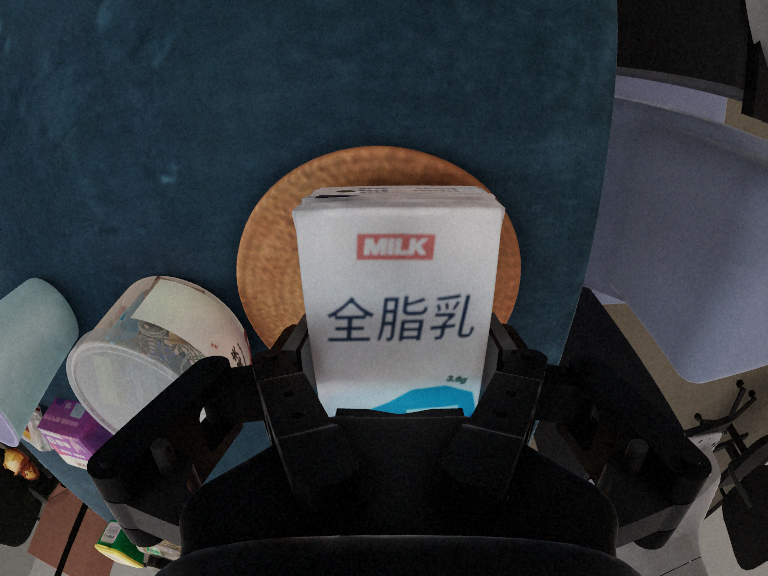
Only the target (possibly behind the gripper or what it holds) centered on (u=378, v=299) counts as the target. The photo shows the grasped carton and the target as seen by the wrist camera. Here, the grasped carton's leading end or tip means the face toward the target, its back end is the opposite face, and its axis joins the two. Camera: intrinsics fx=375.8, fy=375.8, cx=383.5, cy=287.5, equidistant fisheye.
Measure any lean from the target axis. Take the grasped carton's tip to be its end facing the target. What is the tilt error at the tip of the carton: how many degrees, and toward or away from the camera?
7.3° away from the camera

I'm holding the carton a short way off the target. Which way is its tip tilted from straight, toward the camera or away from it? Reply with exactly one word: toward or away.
away

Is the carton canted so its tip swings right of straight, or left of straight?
Right

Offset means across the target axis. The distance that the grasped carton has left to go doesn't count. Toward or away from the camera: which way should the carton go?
Away from the camera

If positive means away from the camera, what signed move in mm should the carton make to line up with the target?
+14.0 mm

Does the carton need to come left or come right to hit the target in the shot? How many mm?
Left, 9.6 mm

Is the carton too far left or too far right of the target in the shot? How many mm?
Right, 9.6 mm
